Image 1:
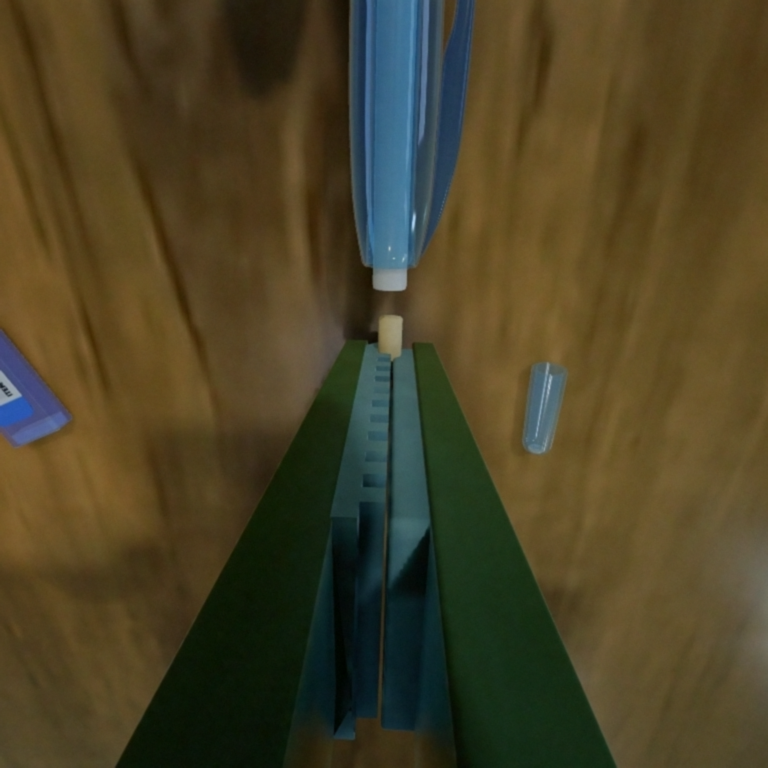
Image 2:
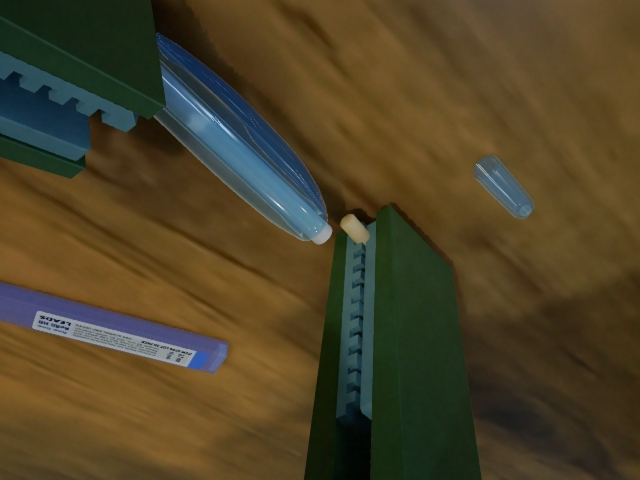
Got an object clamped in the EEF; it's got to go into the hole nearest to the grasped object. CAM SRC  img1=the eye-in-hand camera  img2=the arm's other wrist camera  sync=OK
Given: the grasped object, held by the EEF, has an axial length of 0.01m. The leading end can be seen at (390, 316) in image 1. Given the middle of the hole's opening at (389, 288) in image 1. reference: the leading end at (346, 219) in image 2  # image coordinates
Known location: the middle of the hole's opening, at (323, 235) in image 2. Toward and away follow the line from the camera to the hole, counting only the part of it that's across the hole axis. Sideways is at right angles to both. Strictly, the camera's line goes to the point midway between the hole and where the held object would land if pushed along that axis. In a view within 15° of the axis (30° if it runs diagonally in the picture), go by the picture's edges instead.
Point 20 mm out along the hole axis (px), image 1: (386, 429)
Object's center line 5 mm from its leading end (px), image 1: (389, 349)
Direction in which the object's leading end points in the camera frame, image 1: [0.03, -0.97, -0.26]
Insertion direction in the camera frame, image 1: [0.02, -0.94, -0.35]
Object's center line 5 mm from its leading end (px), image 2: (360, 235)
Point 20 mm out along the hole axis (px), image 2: (386, 293)
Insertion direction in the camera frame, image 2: [-0.64, -0.58, -0.50]
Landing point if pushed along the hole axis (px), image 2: (328, 202)
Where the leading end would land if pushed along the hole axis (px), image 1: (391, 277)

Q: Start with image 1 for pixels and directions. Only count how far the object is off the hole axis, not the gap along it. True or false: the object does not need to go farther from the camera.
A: True

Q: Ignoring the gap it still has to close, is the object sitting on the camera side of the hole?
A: No

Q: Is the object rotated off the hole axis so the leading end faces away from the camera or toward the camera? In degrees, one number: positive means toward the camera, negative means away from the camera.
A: -5

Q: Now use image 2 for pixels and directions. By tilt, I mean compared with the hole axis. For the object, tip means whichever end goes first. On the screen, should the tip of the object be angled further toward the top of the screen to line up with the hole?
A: No
